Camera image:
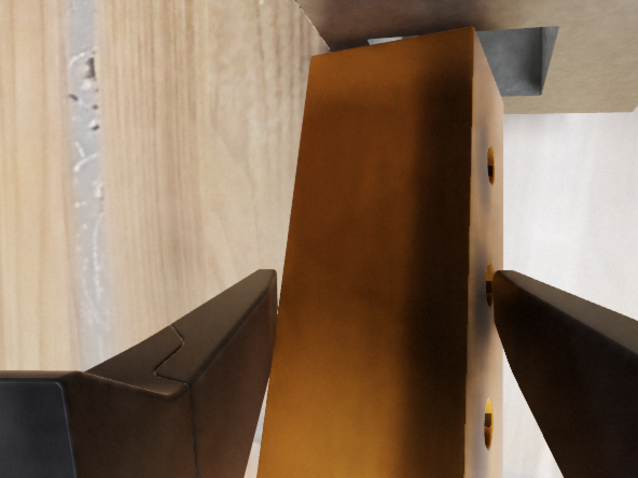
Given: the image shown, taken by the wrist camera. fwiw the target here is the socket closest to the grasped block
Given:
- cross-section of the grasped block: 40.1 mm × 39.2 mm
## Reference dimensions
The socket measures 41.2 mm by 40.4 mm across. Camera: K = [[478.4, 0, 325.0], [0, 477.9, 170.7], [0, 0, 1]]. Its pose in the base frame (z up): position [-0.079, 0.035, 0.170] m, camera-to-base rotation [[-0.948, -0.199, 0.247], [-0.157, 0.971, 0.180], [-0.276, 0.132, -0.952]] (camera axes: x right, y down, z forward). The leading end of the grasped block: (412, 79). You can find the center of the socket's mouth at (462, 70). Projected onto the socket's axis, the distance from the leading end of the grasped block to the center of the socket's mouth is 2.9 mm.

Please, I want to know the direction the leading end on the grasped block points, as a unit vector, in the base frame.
[0.16, -0.89, -0.42]

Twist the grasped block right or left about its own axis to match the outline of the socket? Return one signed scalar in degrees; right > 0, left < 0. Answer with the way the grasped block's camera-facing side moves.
10

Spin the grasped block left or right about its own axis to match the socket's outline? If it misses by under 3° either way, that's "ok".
right

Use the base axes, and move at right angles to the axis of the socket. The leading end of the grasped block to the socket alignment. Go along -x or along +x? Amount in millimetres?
-x, 12.6 mm

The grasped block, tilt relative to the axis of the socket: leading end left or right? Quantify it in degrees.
0°

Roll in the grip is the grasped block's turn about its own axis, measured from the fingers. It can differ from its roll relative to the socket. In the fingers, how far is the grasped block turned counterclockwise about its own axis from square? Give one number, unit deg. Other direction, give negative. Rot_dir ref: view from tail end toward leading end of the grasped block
28

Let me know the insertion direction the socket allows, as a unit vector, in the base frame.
[0.15, -0.93, -0.34]

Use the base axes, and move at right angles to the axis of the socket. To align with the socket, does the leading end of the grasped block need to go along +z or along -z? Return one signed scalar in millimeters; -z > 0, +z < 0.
1.3

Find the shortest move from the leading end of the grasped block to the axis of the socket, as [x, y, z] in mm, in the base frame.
[-12.6, -1.6, -1.3]

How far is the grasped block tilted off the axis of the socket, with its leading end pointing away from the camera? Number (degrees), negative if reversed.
5

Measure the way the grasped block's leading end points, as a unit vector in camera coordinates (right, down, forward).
[0.11, -0.95, 0.28]

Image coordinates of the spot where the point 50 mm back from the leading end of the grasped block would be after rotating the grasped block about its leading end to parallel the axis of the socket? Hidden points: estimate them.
(400, 271)

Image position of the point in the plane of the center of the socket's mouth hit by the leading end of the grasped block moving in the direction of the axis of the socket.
(412, 68)
